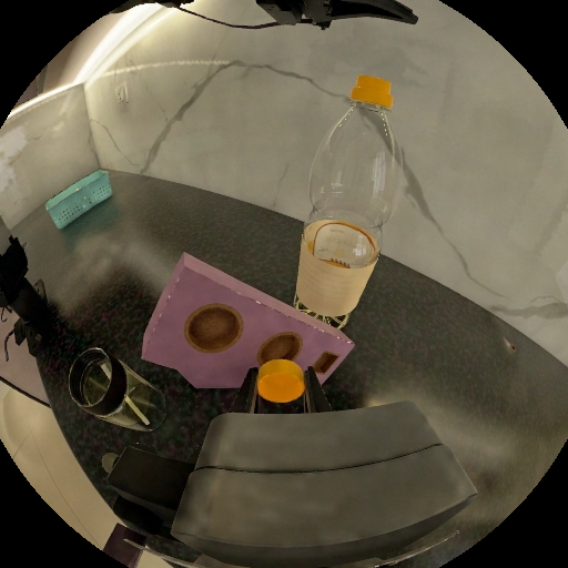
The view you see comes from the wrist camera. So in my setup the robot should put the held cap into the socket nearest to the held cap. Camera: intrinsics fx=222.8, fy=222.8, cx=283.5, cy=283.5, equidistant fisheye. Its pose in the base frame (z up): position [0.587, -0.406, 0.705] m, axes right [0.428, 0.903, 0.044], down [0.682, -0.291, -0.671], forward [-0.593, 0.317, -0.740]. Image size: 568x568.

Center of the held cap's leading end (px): (280, 374)
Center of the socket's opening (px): (280, 351)
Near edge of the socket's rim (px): (273, 338)
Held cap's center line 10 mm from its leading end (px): (280, 385)
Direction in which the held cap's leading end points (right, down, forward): [0.00, -0.39, 0.92]
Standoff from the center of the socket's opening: 20.1 mm
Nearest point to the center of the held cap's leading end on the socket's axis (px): (293, 370)
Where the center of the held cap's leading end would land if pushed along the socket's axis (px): (269, 354)
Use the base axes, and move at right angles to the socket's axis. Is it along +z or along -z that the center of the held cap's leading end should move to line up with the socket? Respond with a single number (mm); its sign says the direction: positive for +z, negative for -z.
-1.8
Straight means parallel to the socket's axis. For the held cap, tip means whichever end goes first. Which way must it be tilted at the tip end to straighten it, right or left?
left
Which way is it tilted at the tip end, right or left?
right
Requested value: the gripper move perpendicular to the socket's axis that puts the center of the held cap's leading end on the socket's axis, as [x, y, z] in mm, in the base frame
[0.6, 8.8, -1.8]
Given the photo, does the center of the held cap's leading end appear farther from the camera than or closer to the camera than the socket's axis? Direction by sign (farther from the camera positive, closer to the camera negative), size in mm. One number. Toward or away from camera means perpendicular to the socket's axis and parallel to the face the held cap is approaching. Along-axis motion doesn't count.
-3.9
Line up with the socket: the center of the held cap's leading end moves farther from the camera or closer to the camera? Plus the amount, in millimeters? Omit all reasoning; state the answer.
Farther, 3.9 mm
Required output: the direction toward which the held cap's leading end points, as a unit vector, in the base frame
[-0.81, 0.41, -0.42]
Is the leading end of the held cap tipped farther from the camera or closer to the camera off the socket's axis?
Farther
